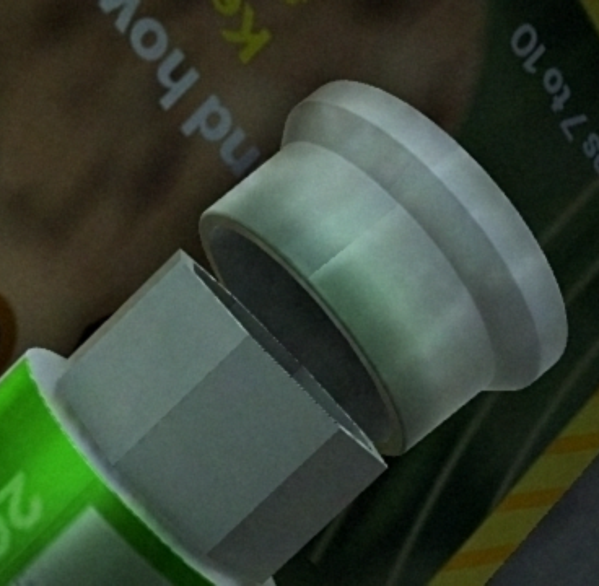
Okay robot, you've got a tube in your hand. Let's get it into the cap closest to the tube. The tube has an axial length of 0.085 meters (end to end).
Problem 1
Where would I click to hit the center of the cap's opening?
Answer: (296, 335)

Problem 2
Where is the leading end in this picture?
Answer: (280, 352)

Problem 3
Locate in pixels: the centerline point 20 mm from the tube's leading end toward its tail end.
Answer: (102, 525)

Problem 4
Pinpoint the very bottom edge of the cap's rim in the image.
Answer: (385, 443)

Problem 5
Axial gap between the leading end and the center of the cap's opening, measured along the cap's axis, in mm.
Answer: 6.1 mm

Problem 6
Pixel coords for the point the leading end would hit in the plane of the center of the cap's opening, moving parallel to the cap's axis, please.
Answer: (338, 305)

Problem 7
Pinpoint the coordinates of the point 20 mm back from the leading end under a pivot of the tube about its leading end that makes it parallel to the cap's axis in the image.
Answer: (80, 514)

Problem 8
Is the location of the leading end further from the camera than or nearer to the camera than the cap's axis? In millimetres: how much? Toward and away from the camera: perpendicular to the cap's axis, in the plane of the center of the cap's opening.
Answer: nearer, 16.8 mm

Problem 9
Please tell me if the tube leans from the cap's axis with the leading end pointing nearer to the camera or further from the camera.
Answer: nearer

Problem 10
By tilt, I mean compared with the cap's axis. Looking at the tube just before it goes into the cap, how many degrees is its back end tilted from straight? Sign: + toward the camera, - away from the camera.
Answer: -16°

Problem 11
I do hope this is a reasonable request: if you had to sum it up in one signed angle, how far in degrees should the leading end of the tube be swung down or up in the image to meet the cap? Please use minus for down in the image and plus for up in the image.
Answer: -5°

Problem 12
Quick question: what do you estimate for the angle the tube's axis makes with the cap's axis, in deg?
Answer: 17 deg
